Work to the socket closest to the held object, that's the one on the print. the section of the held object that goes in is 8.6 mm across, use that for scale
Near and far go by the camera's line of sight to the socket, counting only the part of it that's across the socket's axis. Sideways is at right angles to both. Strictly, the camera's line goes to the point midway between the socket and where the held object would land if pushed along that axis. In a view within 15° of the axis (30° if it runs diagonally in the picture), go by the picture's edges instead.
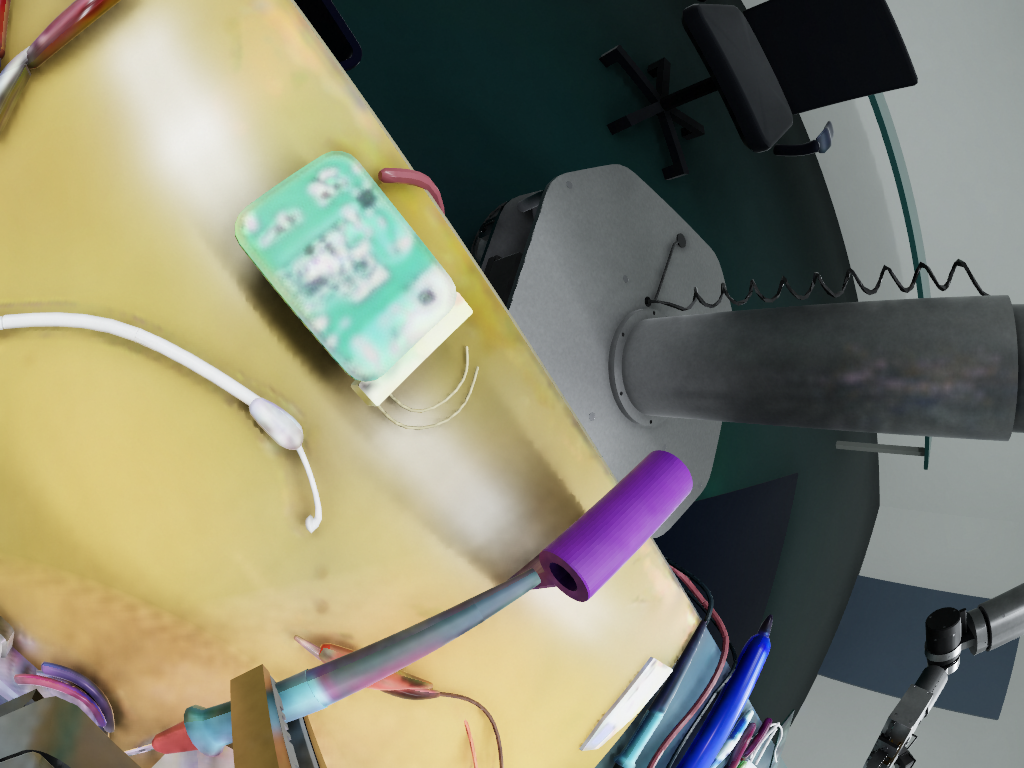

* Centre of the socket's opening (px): [563, 577]
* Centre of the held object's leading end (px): [536, 575]
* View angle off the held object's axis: 78°
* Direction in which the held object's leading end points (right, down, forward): [0.85, -0.39, 0.36]
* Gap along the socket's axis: 4 mm
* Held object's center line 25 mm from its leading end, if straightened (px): [470, 628]
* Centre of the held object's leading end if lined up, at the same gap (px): [553, 585]
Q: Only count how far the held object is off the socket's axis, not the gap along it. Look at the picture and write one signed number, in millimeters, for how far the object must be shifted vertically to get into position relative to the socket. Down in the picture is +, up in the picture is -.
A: +6 mm
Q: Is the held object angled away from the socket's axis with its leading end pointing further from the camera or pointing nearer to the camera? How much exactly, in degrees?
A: 6° nearer
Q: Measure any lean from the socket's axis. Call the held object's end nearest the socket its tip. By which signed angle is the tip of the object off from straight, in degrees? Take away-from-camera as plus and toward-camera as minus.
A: -6°
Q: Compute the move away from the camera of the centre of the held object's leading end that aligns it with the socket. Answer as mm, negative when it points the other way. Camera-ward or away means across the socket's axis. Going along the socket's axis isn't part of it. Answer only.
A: -5
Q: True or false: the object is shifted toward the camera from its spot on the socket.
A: False
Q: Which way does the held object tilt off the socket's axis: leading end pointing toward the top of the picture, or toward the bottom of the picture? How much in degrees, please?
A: 9° down
